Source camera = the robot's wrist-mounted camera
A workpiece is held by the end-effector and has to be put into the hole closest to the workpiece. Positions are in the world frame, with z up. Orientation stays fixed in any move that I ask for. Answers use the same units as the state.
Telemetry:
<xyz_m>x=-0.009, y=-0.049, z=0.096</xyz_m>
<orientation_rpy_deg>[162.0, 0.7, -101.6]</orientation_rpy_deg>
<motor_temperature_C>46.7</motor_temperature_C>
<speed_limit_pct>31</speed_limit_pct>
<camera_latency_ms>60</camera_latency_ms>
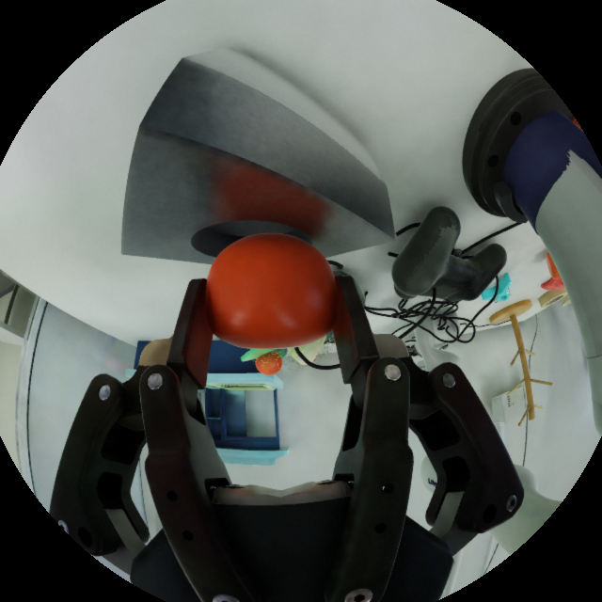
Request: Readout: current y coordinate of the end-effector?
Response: -0.049
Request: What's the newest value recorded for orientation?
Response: [162.0, 0.7, -101.6]
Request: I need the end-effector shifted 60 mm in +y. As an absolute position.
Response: x=-0.009, y=0.011, z=0.096
